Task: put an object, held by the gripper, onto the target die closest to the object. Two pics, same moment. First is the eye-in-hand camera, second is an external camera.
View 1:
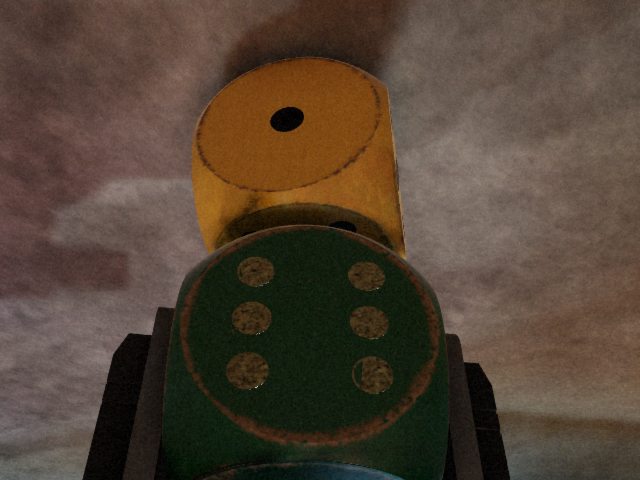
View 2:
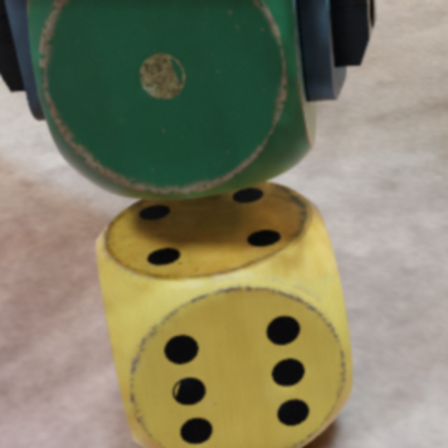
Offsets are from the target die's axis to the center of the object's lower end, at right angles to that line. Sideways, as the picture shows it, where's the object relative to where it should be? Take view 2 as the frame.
Too far right

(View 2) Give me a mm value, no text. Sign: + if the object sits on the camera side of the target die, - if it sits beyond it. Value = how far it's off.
-5.6

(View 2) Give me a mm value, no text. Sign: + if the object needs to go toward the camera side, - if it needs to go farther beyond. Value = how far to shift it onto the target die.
5.6

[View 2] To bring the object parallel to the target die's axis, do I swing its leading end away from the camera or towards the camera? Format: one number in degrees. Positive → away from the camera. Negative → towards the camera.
5

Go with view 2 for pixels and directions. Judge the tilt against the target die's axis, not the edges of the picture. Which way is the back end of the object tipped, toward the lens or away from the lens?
Away from the lens
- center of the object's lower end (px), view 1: [305, 290]
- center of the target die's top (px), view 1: [306, 259]
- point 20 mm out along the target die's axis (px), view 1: [306, 331]
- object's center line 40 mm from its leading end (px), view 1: [302, 459]
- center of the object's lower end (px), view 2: [200, 160]
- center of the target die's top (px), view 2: [207, 224]
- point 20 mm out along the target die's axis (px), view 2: [193, 137]
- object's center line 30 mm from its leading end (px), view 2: [179, 16]
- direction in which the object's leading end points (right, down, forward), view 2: [0.13, 0.87, 0.48]
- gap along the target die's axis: 12.4 mm
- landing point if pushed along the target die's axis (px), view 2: [208, 212]
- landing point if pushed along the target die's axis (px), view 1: [306, 246]
